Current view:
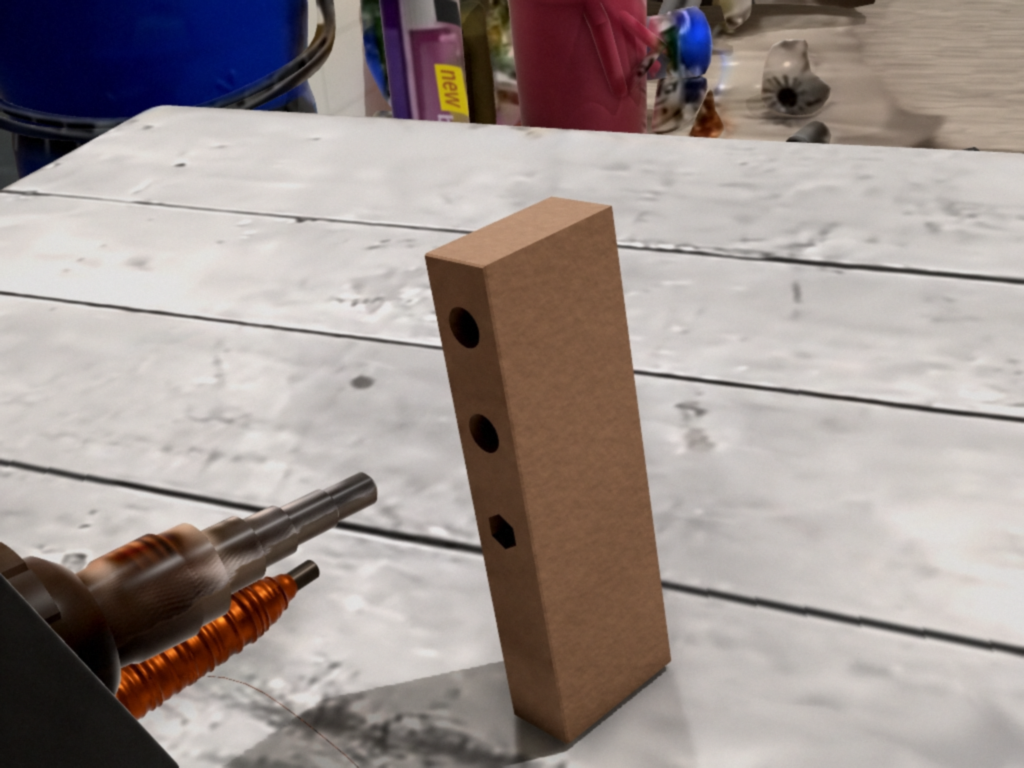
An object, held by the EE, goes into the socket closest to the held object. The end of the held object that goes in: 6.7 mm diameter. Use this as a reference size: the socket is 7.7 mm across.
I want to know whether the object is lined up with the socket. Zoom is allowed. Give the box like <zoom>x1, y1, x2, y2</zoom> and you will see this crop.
<zoom>230, 380, 540, 690</zoom>
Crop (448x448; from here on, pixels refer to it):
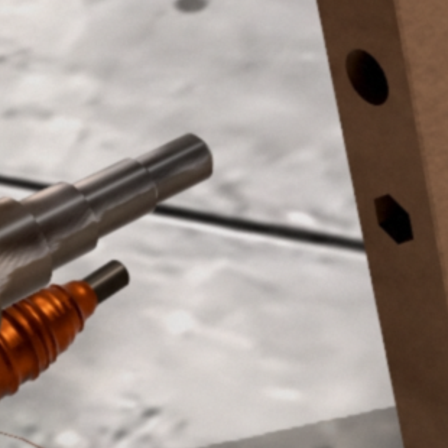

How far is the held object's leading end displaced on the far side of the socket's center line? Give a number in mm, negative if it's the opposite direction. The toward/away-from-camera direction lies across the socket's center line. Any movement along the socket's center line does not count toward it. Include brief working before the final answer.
Leading end at (201, 154), socket at (366, 77)
Gap along the axis ≈ 26.1 mm
Pushed straight in, it lands at (366, 60)
Its miss has a component of 8.1 px toward the camera
Scale that way ≈ 4.51 px/mm
Offset = 8.1 / 4.51 = 1.8 mm
=> -1.8

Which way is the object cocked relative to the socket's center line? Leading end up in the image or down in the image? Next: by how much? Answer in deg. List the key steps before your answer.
Leading end at (201, 154)
20 mm back along its center line: (58, 225)
If it were straight, that would be at (57, 235)
The difference has a component of 9.1 px up in the image
At about 9.27 px/mm, that's 9.1 / 9.27 = 1.0 mm
Its rear end leans asin(1.0 / 20) = 3° that way, so its leading end points down in the image
=> 3 degrees down

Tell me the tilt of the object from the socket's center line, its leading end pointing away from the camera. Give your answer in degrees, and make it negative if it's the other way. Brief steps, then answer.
If it were straight, the object would be seen about 62° from end-on
It's seen about 58° from end-on
Its rear end leans 62 - 58 = 4° toward the camera, so its leading end points away from the camera
=> 4

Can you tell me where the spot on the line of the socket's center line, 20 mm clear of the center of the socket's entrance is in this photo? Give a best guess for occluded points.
(243, 148)

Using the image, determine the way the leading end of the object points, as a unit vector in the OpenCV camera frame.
[0.70, -0.33, 0.63]

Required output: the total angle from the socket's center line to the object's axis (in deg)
5
